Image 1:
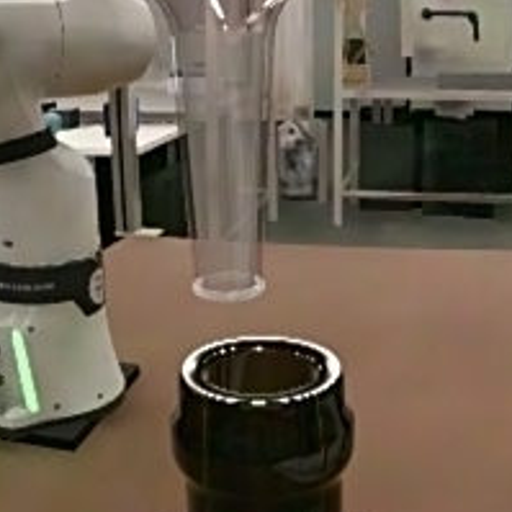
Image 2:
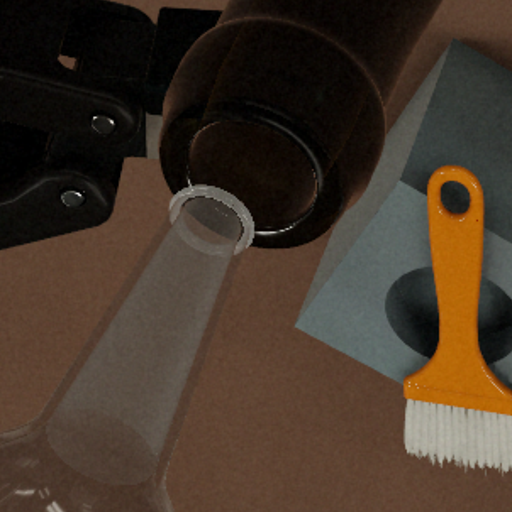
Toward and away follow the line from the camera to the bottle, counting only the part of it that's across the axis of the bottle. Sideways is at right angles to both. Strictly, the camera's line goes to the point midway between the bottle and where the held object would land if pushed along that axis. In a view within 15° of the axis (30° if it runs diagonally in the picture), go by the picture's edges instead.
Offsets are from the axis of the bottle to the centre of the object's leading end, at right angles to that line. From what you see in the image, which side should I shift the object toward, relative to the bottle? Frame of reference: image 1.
The right
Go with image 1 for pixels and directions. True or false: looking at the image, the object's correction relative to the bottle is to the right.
True
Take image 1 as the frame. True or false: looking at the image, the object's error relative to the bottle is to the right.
False
